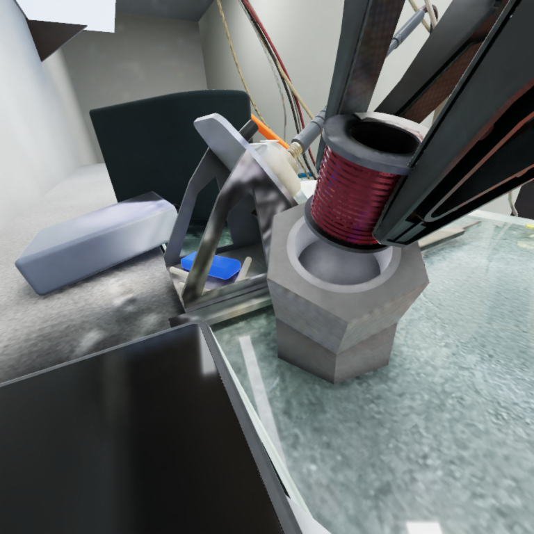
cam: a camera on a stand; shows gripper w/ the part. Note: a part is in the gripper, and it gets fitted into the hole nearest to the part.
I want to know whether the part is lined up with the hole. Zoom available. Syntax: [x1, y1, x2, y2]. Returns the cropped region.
[230, 120, 450, 340]
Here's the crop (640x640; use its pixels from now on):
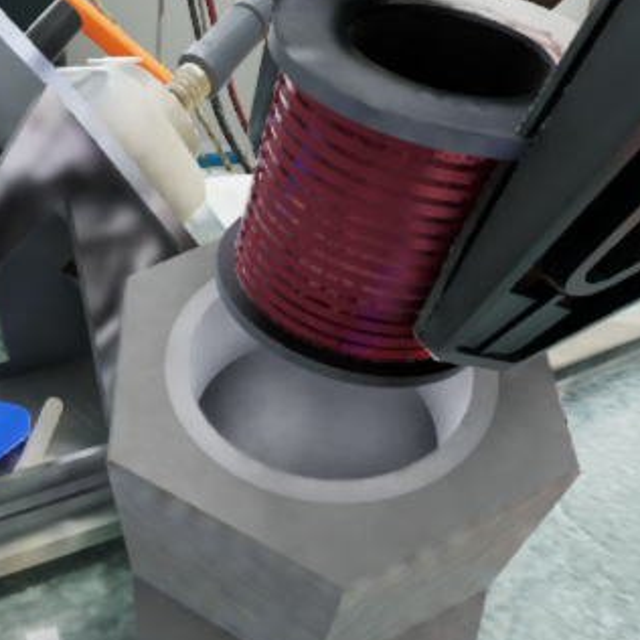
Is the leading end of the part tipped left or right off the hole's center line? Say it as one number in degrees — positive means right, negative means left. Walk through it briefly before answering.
Leading end at (350, 287)
20 mm back along its center line: (422, 114)
If it were straight, that would be at (383, 130)
The difference has a component of 36.0 px right
At about 11.74 px/mm, that's 36.0 / 11.74 = 3.1 mm
Its tail end leans asin(3.1 / 20) = 9° that way, so its leading end points left
Answer: -9
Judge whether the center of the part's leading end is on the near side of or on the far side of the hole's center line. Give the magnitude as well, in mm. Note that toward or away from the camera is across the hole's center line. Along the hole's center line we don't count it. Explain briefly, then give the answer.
Leading end at (350, 287), hole at (325, 359)
Gap along the axis ≈ 7.1 mm
Pushed straight in, it lands at (341, 328)
Its miss has a component of 33.3 px to the far side
Scale that way ≈ 6.66 px/mm
Offset = 33.3 / 6.66 = 5.0 mm
Answer: 5.0 mm to the far side
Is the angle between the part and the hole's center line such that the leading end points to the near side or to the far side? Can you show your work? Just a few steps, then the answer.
Leading end at (350, 287)
20 mm back along its center line: (422, 114)
If it were straight, that would be at (383, 130)
The difference has a component of 24.5 px to the far side
At about 7.03 px/mm, that's 24.5 / 7.03 = 3.5 mm
Its tail end leans asin(3.5 / 20) = 10° that way, so its leading end points to the near side
Answer: Near side
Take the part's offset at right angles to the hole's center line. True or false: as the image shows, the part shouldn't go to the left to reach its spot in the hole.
False
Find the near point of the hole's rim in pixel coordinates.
(301, 477)
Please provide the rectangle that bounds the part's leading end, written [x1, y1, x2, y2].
[214, 207, 490, 387]
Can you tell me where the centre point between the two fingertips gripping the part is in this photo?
(377, 233)
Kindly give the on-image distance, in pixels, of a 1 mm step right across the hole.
8.9
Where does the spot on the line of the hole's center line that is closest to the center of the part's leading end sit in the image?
(332, 319)
